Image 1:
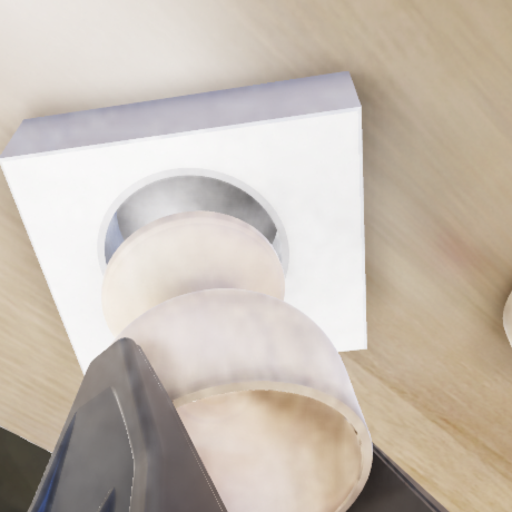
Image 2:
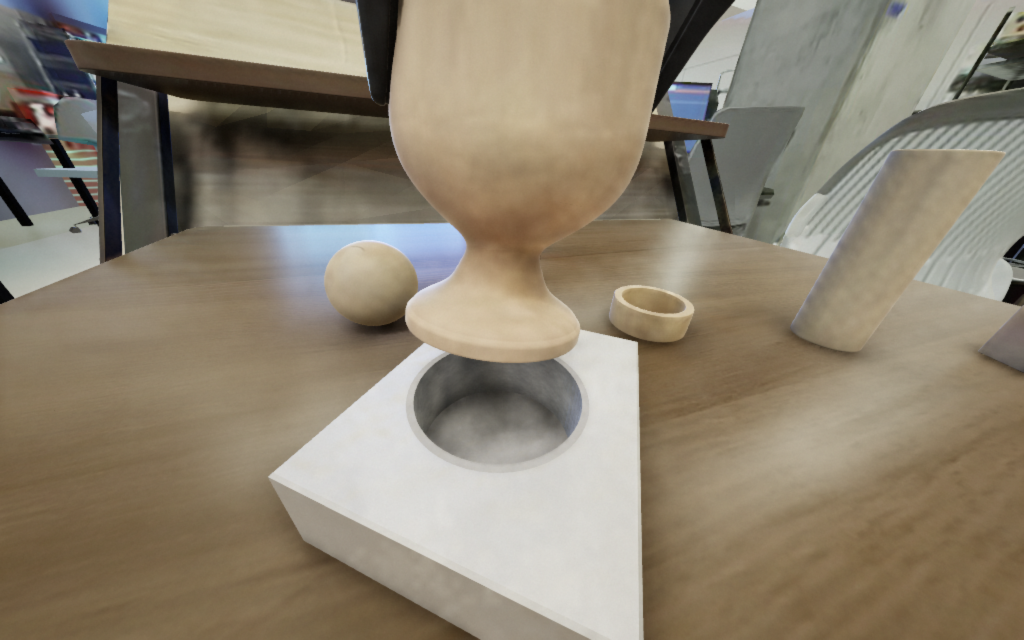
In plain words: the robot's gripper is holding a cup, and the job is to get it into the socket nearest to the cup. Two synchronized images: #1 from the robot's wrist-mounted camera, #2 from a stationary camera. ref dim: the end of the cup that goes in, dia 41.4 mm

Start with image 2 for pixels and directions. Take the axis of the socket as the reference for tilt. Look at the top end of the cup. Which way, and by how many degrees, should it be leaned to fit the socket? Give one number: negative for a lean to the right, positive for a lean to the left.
+5.3°
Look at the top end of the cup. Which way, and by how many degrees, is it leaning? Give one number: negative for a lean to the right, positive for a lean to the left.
-5.3°
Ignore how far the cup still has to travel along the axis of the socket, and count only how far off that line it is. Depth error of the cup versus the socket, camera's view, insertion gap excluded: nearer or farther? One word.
farther
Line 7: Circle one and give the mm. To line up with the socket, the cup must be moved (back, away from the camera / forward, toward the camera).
Forward, toward the camera, 2.5 mm
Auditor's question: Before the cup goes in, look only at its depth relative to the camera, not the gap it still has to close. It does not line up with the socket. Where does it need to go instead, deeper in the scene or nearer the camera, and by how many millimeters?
Nearer the camera, 2.5 mm
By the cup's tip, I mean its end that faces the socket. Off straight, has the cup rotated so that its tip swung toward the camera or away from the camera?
Toward the camera
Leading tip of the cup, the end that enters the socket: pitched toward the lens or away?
Toward the lens
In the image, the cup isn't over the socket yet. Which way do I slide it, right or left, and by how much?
Right, 1.9 mm
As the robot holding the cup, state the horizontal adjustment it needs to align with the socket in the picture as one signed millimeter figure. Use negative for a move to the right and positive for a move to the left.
-1.9 mm
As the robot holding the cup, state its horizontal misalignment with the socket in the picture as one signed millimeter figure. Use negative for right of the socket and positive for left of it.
+1.9 mm
